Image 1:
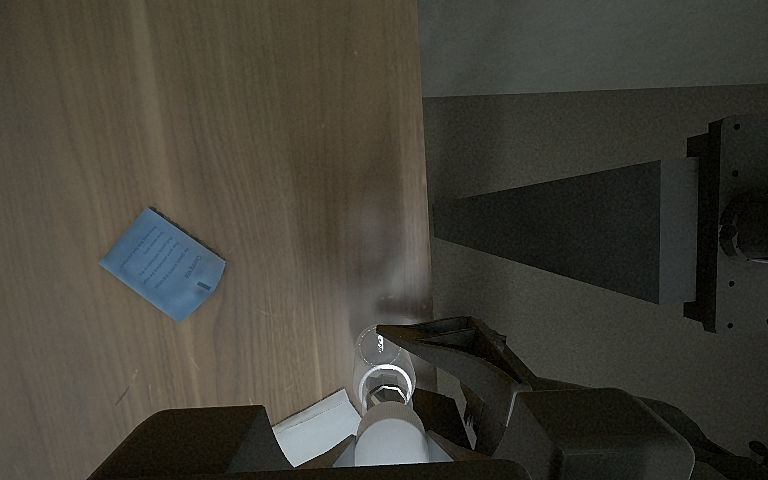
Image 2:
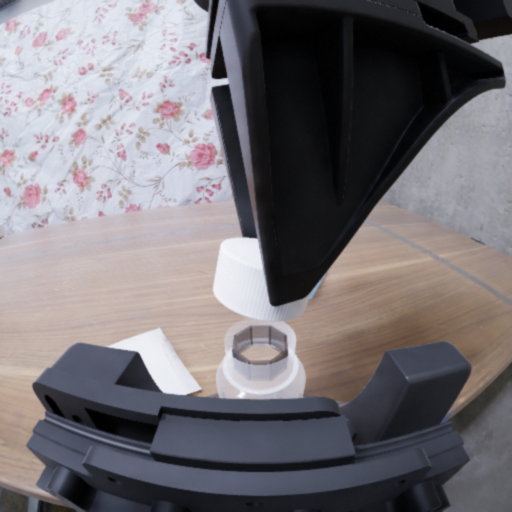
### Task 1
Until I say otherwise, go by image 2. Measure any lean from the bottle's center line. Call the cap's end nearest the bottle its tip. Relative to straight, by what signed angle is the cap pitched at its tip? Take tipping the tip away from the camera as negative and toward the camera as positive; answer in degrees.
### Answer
+6°
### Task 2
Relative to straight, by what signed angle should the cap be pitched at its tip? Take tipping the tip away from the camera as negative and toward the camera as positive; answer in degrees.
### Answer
-6°
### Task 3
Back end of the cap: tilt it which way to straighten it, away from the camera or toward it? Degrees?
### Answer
Toward the camera, 6°
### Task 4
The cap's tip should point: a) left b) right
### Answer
b
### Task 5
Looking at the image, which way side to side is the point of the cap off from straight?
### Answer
Left
